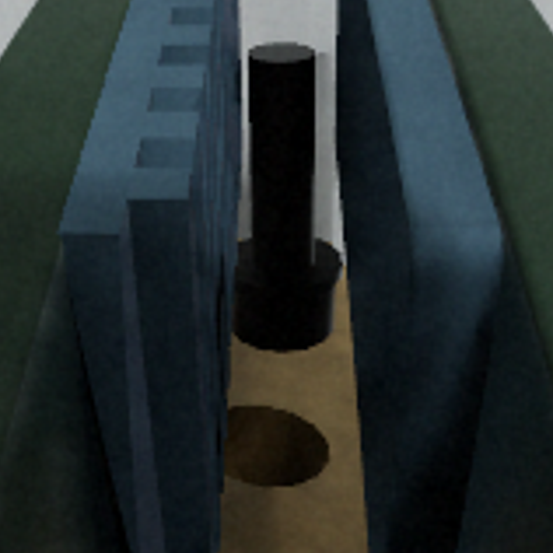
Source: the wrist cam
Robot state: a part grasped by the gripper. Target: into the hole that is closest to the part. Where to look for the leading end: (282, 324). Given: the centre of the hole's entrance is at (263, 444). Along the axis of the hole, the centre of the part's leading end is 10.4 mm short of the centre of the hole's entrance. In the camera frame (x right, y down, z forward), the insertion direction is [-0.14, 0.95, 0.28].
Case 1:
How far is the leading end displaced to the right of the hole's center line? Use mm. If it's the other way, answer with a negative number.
0

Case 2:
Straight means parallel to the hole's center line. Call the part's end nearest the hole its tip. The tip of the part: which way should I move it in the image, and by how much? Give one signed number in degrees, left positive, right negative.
9°

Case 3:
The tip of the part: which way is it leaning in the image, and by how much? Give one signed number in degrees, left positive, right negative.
-9°
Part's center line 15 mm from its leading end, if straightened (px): (313, 156)
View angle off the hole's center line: 53°

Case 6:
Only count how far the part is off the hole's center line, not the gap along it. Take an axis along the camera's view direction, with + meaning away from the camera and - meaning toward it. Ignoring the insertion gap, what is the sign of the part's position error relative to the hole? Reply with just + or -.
+

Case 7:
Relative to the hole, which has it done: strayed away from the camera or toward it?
away
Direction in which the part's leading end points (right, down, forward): [0.01, 0.96, 0.28]
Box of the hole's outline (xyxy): [197, 405, 329, 486]
